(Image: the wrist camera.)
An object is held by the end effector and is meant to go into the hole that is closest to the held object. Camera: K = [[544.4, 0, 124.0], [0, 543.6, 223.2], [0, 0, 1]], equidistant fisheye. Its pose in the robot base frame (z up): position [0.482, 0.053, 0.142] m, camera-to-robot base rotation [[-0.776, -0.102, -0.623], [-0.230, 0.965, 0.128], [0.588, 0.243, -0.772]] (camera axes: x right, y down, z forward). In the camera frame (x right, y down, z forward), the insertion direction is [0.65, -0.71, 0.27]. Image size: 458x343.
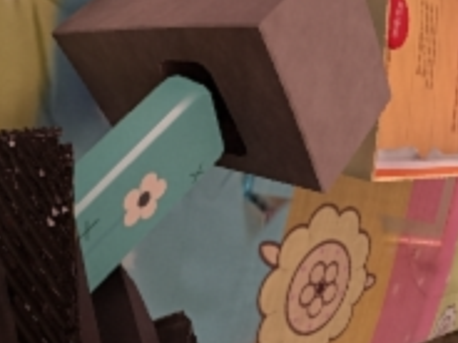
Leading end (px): [202, 111]
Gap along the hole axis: 0.5 mm
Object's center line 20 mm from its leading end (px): [144, 169]
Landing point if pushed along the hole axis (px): [203, 110]
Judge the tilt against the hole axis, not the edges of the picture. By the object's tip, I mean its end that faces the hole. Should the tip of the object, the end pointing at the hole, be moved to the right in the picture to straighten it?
No
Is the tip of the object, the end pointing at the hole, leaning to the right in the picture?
Yes
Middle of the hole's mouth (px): [203, 109]
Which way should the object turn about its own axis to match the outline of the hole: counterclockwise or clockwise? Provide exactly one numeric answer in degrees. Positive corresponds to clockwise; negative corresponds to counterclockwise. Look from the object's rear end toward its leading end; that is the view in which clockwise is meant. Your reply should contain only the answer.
-16
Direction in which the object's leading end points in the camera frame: [0.68, -0.70, 0.23]
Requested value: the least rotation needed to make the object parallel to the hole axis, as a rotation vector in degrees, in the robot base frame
[2, -2, 0]
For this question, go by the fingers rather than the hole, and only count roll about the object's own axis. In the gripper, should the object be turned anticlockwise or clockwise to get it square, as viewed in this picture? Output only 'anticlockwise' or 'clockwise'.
anticlockwise
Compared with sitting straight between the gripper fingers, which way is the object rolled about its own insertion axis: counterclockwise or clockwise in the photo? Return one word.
clockwise
